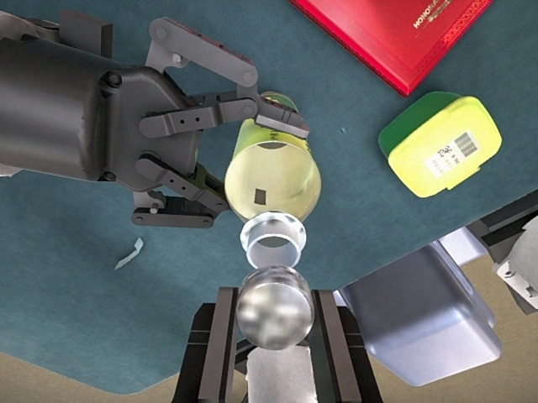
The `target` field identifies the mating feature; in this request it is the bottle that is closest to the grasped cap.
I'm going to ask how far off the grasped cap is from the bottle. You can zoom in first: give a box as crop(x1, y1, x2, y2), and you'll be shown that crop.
crop(170, 220, 340, 390)
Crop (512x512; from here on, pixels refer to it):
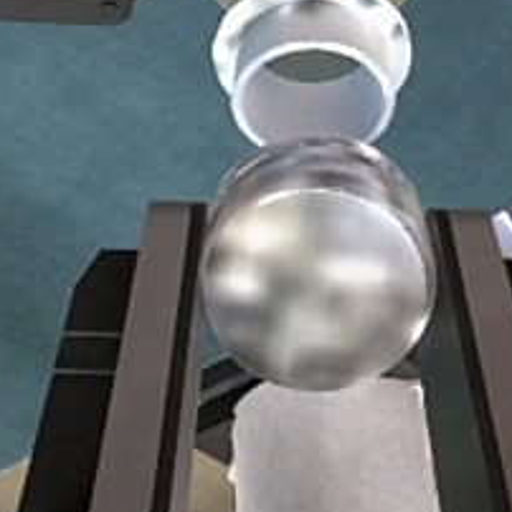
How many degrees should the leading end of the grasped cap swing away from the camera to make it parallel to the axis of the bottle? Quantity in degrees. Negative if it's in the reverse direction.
-24
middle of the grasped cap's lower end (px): (314, 235)
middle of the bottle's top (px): (313, 105)
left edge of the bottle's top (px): (230, 107)
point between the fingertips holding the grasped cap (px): (315, 296)
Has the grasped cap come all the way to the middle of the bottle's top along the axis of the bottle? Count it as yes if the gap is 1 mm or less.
no
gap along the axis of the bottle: 24 mm
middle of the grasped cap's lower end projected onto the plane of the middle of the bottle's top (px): (311, 103)
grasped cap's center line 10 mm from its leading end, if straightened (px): (316, 306)
